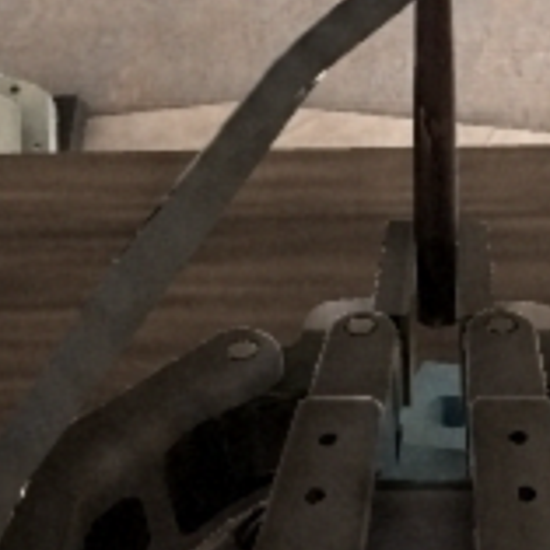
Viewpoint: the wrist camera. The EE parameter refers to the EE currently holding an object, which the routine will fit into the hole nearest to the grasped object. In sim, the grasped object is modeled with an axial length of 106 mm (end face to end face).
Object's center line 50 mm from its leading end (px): x=435, y=114

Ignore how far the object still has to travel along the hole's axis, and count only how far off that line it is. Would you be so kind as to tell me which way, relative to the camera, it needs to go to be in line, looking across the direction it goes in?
Away from the camera

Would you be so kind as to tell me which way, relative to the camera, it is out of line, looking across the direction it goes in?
Toward the camera

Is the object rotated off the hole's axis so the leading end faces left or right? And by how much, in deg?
Left, 0.7 degrees
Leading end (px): x=437, y=314
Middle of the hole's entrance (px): x=455, y=410

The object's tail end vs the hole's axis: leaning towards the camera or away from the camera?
Towards

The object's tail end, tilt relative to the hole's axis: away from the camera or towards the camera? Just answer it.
Towards
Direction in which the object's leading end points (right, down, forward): [0.01, 0.88, 0.47]
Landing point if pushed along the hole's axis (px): x=440, y=421
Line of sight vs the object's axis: 50.4 degrees
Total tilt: 17.4 degrees
